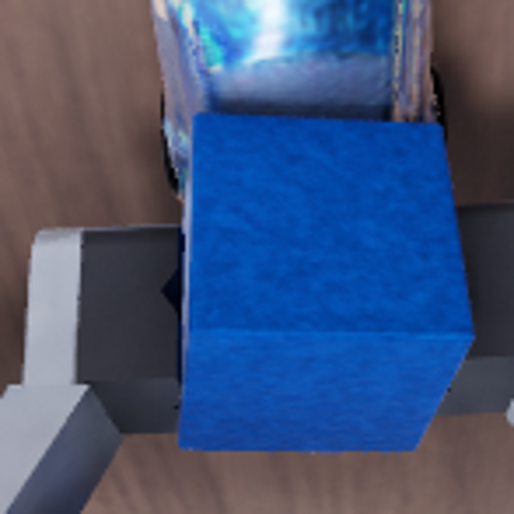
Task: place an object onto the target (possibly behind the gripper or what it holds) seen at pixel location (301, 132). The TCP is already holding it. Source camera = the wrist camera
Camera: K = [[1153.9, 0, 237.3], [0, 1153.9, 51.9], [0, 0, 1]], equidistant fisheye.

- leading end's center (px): [303, 191]
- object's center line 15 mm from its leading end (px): [310, 312]
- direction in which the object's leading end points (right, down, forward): [-0.01, -0.72, 0.69]
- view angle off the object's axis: 53 degrees
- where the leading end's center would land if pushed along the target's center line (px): [302, 177]
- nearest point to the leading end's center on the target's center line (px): [302, 146]

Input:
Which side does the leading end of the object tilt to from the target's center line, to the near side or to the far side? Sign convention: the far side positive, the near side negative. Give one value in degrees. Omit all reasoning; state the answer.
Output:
-6

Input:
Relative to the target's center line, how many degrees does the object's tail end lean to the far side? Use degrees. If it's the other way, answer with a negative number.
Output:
6

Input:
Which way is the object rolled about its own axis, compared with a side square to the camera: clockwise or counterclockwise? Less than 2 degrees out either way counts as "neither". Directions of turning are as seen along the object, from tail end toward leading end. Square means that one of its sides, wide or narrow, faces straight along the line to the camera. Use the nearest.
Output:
clockwise

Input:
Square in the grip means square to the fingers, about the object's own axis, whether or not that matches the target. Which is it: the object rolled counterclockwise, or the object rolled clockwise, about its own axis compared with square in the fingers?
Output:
clockwise

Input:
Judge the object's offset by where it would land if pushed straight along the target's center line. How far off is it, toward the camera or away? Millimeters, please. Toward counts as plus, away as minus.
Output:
-6.8 mm

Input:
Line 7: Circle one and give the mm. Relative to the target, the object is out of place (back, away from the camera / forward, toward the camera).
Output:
Back, away from the camera, 6.8 mm
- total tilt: 6 degrees
